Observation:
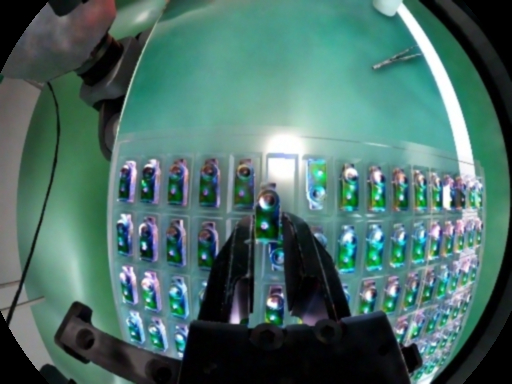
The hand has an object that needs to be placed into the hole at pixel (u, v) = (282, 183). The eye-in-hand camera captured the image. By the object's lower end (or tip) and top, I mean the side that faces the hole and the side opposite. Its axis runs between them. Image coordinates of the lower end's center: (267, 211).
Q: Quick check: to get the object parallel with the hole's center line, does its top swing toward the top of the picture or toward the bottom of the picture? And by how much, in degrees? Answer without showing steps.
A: 5.8° up
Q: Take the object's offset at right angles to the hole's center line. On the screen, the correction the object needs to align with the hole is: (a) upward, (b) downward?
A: (a) upward
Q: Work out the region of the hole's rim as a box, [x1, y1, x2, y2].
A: [264, 152, 298, 216]
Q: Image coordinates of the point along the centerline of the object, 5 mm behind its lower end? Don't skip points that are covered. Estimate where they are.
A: (267, 212)
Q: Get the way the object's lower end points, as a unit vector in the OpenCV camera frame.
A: [0.00, -0.01, 1.00]
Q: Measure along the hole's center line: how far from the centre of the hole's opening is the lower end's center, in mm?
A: Hard to tell from nearly end-on: about 2 to 16 mm. A side view would help.
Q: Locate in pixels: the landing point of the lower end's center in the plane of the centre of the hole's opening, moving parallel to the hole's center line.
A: (266, 211)
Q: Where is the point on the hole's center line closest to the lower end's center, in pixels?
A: (284, 180)
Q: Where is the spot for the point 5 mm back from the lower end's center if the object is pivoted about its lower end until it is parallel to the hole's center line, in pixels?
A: (267, 211)
